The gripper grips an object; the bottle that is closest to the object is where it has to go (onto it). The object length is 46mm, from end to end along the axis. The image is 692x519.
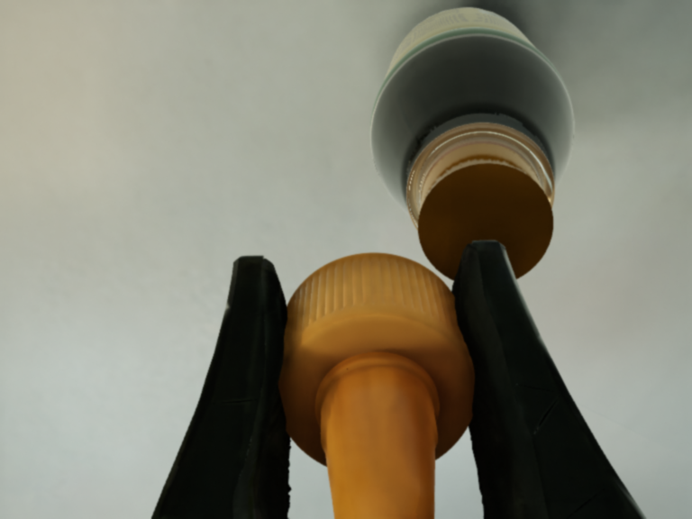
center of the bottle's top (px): (484, 227)
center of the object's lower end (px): (372, 333)
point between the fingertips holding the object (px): (368, 274)
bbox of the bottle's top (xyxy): [417, 162, 553, 287]
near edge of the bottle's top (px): (488, 162)
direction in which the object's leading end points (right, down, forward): [0.00, -0.42, 0.91]
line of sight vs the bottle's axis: 22°
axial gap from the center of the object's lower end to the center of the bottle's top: 21.3 mm
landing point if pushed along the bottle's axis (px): (381, 278)
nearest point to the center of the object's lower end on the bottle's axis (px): (492, 277)
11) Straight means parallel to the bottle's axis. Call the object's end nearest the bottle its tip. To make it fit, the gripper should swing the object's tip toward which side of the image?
Right
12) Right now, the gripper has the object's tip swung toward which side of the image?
Left
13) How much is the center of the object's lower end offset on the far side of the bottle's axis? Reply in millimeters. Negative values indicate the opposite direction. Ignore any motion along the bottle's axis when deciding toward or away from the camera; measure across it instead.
11.2
